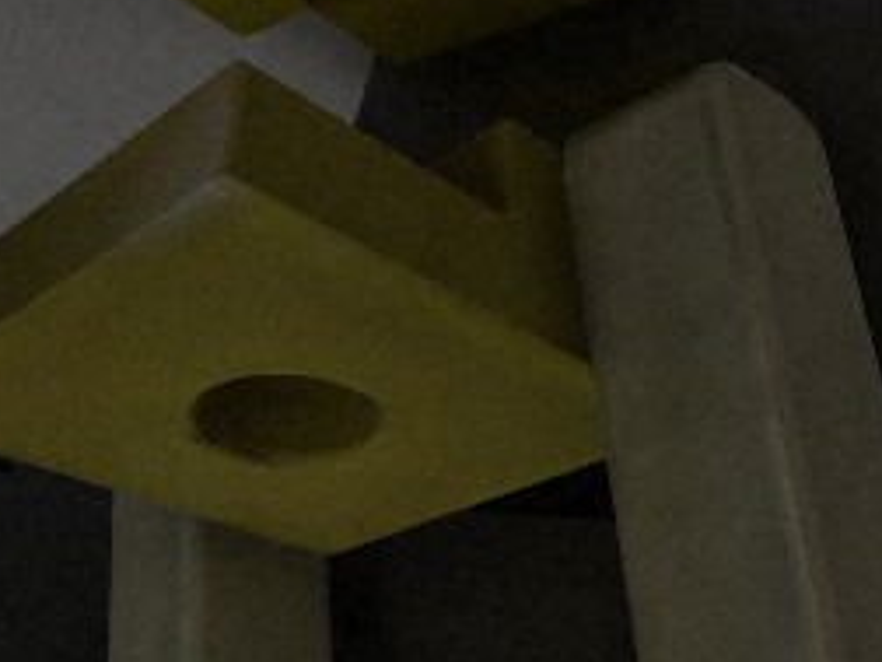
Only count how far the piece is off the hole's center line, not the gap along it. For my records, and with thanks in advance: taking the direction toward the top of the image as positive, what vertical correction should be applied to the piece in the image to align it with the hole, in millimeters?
+2.5 mm
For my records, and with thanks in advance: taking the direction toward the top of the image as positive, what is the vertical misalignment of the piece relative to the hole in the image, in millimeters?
-2.5 mm
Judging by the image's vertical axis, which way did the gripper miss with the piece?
Down
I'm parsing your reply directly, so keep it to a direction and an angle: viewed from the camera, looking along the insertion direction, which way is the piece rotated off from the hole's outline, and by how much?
counterclockwise 17°
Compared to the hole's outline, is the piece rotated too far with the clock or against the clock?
against
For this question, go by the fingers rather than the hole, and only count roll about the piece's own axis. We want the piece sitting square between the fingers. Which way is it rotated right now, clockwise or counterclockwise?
Right now it's rotated counterclockwise, by 2°.
